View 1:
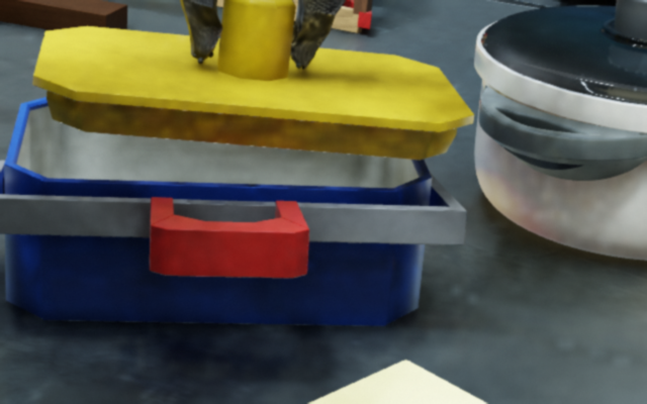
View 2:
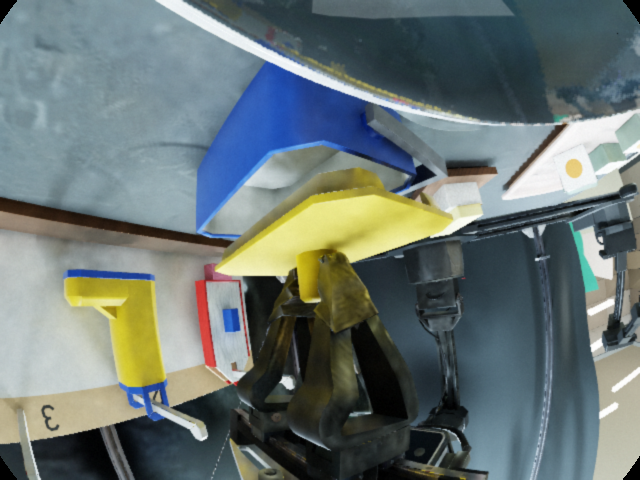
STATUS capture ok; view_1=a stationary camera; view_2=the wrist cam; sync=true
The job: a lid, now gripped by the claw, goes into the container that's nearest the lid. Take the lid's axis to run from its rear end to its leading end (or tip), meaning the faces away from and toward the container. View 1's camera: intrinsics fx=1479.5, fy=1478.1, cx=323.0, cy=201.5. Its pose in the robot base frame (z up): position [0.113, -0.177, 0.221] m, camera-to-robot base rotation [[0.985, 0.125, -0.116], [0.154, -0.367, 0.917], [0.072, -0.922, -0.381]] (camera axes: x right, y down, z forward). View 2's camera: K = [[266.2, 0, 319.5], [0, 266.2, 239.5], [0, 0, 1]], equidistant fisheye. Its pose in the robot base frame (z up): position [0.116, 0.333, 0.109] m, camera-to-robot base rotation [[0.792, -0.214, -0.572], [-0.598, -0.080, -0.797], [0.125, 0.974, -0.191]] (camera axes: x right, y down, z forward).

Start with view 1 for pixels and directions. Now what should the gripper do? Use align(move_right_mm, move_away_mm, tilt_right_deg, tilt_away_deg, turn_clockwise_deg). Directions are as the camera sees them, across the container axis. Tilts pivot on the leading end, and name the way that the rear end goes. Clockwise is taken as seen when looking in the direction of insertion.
align(-8.2, 8.4, -3, -3, 1)
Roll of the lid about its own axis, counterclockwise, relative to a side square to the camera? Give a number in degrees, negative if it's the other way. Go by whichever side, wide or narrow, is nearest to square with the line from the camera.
6
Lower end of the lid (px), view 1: (247, 113)
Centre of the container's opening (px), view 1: (218, 138)
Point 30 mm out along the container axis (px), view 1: (223, 43)
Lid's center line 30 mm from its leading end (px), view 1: (258, 13)
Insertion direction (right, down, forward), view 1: [-0.07, 0.92, 0.38]
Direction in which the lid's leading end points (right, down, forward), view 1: [-0.12, 0.94, 0.32]
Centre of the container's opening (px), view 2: (289, 211)
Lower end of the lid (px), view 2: (314, 229)
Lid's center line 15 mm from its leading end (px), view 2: (317, 258)
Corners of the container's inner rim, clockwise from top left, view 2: (293, 137), (422, 181), (288, 239), (196, 236)
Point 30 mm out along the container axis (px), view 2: (295, 268)
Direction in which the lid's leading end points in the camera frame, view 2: [-0.12, -0.96, 0.27]
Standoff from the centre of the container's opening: 11.4 mm
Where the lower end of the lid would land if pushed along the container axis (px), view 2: (311, 208)
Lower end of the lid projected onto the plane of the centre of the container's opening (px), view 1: (245, 150)
